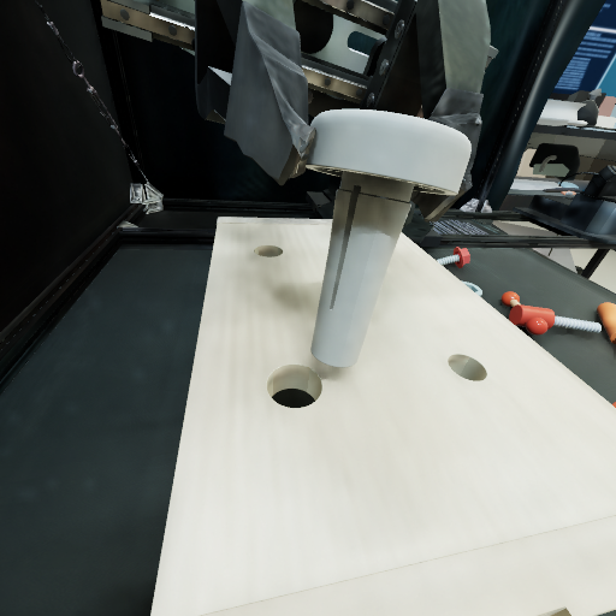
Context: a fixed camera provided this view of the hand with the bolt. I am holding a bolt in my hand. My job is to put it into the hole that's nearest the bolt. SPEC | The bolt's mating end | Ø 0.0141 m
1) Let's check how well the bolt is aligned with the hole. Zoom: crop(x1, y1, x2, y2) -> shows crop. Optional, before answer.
crop(130, 110, 470, 450)
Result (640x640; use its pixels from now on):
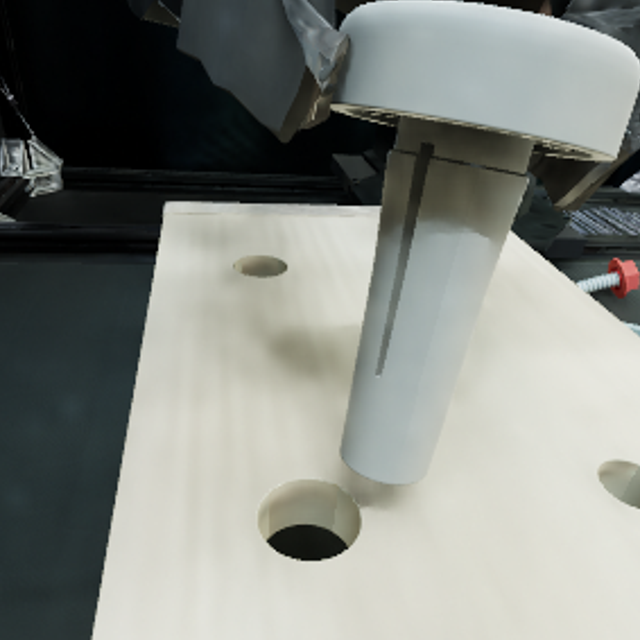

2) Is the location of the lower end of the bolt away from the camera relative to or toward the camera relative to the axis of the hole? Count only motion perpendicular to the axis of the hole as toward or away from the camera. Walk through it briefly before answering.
Bottom at (383, 459), hole at (309, 516)
Gap along the axis ≈ 10.2 mm
Pushed straight in, it lands at (375, 506)
Its miss has a component of 20.2 px away from the camera
Scale that way ≈ 4.83 px/mm
Offset = 20.2 / 4.83 = 4.2 mm
Answer: Away

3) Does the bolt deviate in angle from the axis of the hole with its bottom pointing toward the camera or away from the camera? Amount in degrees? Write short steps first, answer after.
If it were straight, the bolt would be seen about 47° from end-on
It's seen about 60° from end-on
Its top leans 60 - 47 = 13° away from the camera, so its bottom points toward the camera
Answer: Toward, 13 degrees

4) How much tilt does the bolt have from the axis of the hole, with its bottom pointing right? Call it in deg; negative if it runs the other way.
-4

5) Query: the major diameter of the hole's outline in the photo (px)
104 px

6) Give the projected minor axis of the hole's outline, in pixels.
82 px

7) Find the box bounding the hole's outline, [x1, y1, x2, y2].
[257, 478, 361, 560]

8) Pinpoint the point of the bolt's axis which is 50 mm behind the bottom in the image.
(474, 97)

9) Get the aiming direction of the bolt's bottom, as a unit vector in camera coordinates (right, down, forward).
[-0.18, 0.91, 0.38]

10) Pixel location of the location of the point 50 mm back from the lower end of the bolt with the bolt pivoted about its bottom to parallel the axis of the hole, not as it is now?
(451, 95)

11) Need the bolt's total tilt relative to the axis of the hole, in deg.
13 degrees
